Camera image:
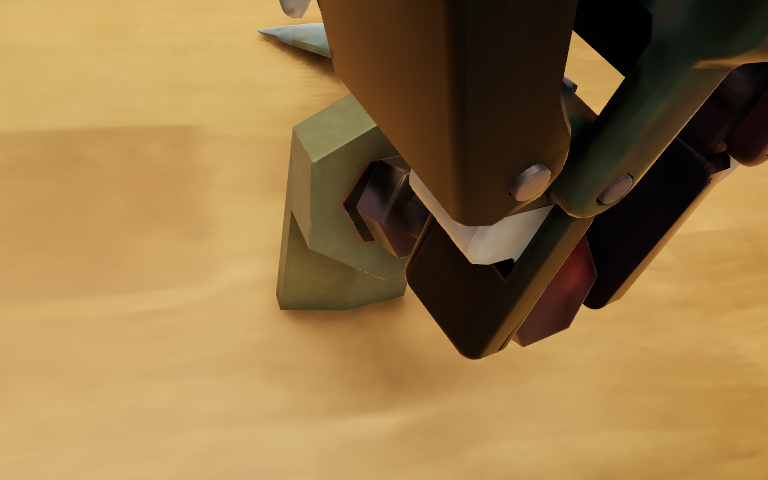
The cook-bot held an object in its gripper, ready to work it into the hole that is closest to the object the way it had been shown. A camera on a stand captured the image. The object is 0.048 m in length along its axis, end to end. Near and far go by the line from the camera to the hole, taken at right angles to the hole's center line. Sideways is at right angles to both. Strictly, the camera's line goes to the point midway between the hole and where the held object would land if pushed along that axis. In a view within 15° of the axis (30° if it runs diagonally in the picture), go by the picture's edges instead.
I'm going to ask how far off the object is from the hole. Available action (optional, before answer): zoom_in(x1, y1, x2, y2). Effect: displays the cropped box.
zoom_in(260, 50, 600, 390)
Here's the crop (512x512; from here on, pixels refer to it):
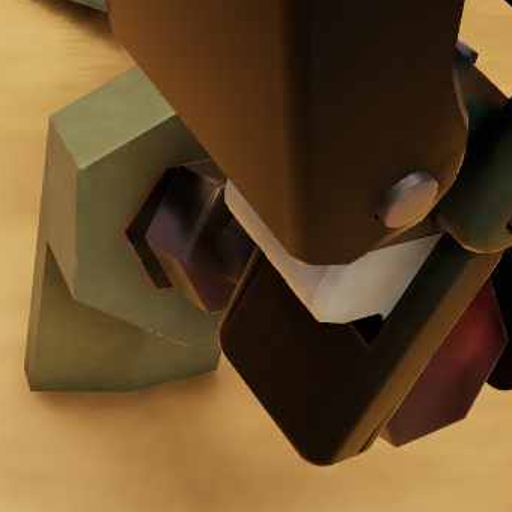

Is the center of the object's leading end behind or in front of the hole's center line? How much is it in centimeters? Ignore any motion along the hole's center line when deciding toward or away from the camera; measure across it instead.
in front, 0.3 cm

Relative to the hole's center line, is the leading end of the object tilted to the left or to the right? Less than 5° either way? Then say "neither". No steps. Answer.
left

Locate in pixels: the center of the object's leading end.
(205, 218)

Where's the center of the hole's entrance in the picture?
(199, 227)

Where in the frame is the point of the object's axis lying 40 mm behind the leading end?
(396, 335)

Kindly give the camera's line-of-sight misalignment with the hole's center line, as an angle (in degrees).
34°

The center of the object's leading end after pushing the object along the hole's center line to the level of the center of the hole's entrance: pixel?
(196, 206)
